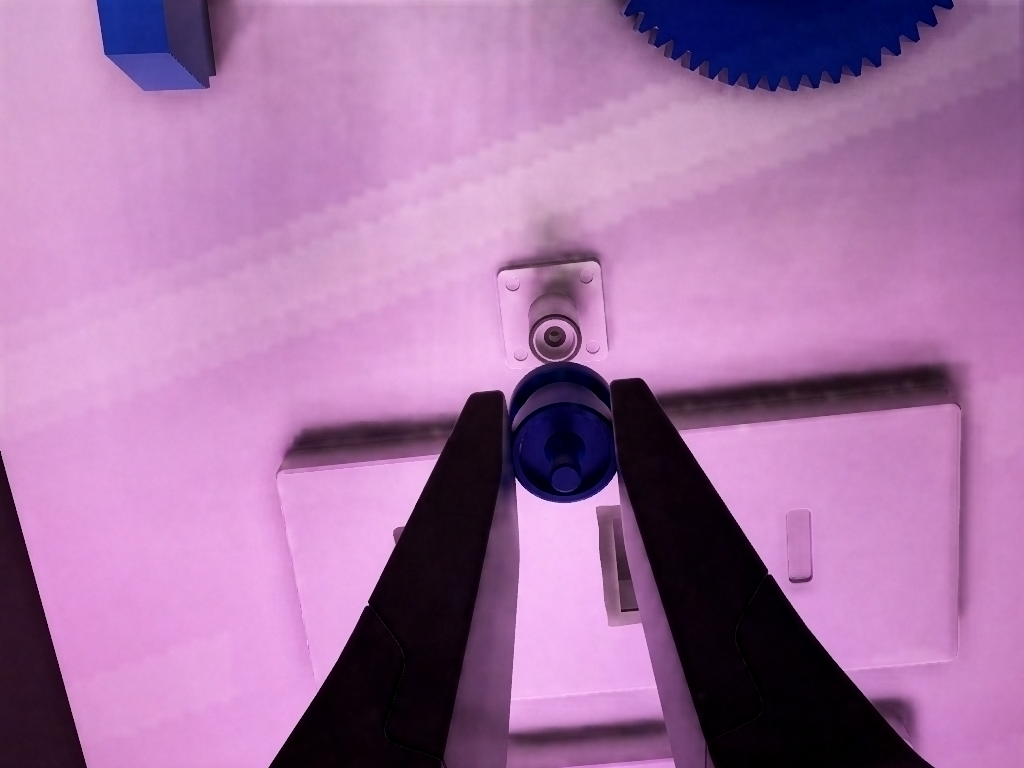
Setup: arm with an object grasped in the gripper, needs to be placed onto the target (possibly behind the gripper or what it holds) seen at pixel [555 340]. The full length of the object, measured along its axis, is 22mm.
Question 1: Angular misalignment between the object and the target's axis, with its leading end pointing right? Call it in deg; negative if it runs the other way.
0.8
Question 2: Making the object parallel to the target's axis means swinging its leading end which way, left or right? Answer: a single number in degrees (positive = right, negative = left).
-0.8
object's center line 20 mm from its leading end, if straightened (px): [567, 467]
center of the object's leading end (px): [562, 410]
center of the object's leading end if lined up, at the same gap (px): [559, 396]
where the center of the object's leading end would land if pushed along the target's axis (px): [557, 353]
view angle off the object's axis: 21.1 degrees
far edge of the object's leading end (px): [567, 460]
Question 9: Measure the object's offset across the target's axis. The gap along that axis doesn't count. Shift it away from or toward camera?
Toward
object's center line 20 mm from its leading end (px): [565, 471]
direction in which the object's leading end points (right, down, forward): [0.02, -0.34, 0.94]
